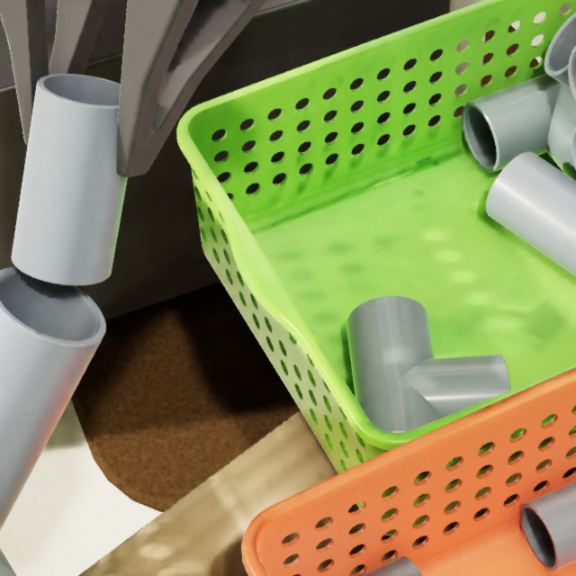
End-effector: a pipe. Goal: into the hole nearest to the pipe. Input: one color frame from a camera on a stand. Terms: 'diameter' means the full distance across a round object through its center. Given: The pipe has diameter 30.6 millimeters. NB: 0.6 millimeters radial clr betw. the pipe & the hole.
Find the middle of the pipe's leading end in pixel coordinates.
(61, 265)

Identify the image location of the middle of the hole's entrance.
(48, 304)

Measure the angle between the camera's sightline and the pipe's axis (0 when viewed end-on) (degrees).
67

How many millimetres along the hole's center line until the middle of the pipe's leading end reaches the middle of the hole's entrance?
7 mm

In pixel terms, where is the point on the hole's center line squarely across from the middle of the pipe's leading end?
(58, 286)

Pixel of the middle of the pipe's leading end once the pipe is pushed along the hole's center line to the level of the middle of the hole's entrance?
(52, 283)

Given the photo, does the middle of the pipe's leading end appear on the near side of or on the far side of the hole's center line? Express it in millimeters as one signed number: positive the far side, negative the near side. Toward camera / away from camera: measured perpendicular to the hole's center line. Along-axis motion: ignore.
13

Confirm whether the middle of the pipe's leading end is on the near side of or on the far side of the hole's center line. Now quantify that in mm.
13 mm to the far side

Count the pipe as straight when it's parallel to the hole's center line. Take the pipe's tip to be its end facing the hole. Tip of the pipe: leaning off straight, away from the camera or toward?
Toward

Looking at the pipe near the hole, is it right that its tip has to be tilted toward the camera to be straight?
No
